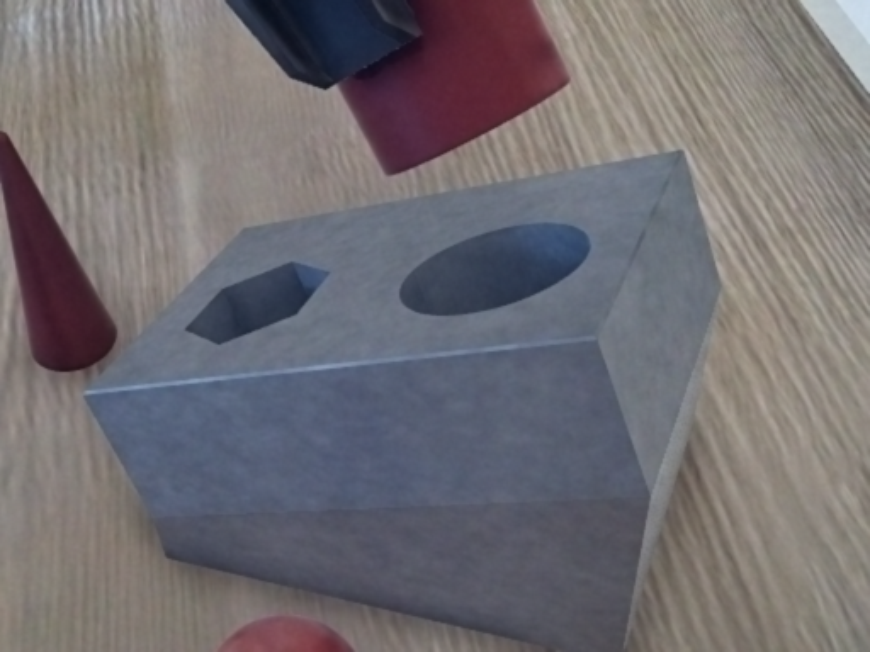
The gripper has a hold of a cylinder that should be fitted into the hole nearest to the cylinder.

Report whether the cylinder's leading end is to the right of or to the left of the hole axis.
right
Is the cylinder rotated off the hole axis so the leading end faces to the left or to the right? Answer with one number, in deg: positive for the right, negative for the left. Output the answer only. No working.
7.6
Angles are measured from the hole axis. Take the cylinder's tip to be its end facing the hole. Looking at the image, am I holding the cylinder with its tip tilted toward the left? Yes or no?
No
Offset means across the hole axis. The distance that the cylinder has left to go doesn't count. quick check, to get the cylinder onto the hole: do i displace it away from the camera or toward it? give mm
away from the camera, 5.6 mm
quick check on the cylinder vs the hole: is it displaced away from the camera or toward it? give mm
toward the camera, 5.6 mm
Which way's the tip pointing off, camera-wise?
Toward the camera.
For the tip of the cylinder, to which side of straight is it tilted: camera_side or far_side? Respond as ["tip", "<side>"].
["tip", "camera_side"]
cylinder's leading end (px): [478, 130]
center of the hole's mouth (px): [492, 267]
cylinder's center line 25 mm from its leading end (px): [416, 12]
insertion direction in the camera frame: [0.34, 0.83, 0.44]
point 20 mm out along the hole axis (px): [461, 182]
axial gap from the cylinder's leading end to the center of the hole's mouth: 30.9 mm
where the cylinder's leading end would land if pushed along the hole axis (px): [527, 266]
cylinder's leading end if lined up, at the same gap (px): [443, 133]
